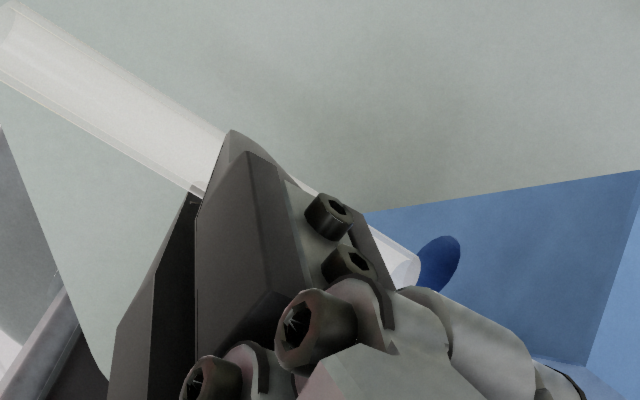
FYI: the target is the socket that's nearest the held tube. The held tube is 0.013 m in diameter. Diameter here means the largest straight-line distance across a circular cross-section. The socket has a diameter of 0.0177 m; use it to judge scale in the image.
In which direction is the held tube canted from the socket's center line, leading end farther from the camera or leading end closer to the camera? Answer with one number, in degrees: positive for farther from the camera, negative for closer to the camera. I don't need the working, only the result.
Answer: -1
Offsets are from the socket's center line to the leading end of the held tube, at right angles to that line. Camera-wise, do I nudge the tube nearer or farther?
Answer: farther
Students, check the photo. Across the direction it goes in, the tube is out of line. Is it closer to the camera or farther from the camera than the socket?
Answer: Closer
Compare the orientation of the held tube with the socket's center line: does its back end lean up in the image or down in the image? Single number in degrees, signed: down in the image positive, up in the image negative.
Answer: +4
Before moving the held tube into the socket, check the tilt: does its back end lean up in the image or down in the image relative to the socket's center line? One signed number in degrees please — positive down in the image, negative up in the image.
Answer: +4
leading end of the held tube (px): [400, 280]
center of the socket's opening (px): [430, 268]
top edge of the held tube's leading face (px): [416, 254]
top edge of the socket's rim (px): [453, 236]
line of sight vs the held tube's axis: 61 degrees
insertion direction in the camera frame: [0.77, 0.56, 0.31]
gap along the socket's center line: 7 mm
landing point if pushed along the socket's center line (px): [423, 296]
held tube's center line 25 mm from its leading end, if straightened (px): [310, 216]
